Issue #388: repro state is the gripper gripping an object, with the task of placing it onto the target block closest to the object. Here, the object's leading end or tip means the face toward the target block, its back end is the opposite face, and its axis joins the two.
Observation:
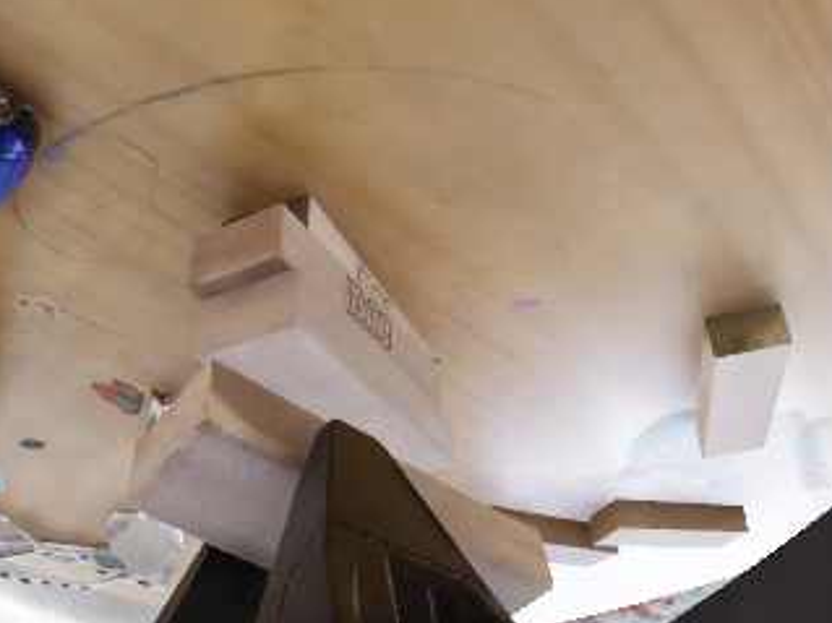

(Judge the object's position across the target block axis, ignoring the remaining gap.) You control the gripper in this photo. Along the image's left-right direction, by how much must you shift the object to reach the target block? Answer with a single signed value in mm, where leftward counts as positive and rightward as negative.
+3 mm
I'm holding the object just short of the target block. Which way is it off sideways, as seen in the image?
Right.
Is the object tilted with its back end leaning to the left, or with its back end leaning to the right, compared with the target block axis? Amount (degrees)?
Right, 4°
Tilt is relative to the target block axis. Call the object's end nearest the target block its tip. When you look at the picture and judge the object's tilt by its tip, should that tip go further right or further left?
The tip should go further right.
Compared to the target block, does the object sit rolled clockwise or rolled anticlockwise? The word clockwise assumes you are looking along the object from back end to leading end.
Anticlockwise
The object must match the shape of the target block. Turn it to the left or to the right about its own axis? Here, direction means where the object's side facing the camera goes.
Right
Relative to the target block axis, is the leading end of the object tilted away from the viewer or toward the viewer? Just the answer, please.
Away
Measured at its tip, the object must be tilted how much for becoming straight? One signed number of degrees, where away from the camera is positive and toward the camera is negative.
-20°
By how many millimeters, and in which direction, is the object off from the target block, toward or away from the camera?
30 mm toward the camera
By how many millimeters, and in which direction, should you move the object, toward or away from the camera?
30 mm away from the camera
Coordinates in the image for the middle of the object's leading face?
[352, 494]
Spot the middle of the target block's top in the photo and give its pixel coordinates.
[339, 419]
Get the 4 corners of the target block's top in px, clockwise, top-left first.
[190, 357], [295, 324], [457, 466], [369, 485]
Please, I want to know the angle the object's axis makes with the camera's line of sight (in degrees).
48°
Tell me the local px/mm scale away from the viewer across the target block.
2.0
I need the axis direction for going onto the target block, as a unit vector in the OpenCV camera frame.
[0.03, -0.80, 0.60]
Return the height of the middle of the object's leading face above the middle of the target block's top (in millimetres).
31 mm
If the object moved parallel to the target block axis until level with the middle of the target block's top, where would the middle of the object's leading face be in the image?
[354, 350]
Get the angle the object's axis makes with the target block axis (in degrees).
20°
